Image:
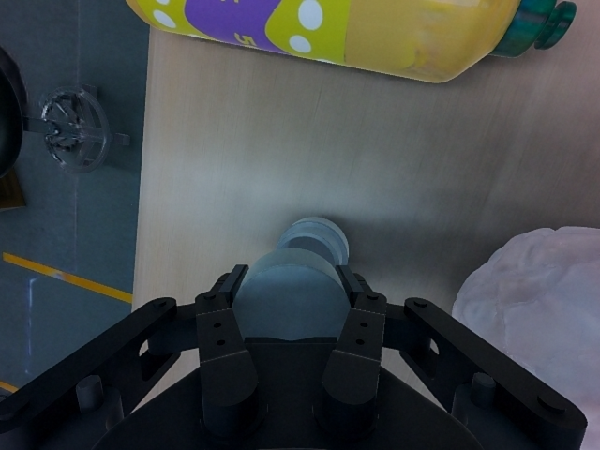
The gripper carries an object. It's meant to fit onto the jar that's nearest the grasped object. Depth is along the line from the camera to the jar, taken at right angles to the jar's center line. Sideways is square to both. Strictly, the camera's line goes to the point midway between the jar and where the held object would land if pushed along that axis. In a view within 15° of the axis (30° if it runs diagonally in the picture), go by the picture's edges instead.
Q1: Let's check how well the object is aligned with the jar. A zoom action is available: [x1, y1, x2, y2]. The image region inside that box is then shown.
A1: [180, 160, 390, 370]
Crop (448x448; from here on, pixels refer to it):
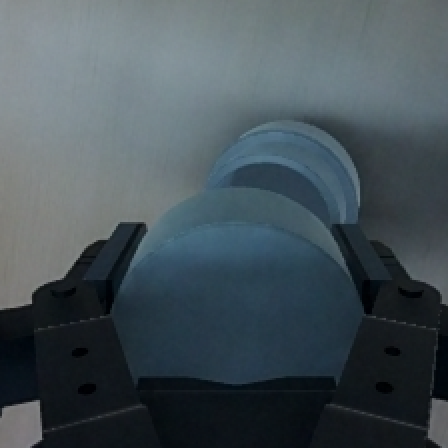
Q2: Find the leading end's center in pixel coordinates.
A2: (238, 291)
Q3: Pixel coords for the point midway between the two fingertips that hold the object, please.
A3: (239, 260)
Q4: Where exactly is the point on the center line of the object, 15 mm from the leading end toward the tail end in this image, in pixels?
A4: (238, 324)
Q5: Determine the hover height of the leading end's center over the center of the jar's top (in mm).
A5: 32.3 mm
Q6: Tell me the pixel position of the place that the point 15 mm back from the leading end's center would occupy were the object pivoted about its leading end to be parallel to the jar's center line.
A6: (221, 321)
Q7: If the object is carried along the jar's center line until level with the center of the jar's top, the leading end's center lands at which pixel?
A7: (265, 243)
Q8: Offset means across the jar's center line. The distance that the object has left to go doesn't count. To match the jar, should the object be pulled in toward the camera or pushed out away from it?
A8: Pulled in
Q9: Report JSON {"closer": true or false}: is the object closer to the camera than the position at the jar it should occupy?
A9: {"closer": false}
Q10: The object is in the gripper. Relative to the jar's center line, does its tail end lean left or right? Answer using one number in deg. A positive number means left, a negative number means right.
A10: -13
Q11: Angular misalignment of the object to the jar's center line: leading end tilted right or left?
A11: Left
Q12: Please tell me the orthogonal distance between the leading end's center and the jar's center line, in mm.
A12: 5.7 mm
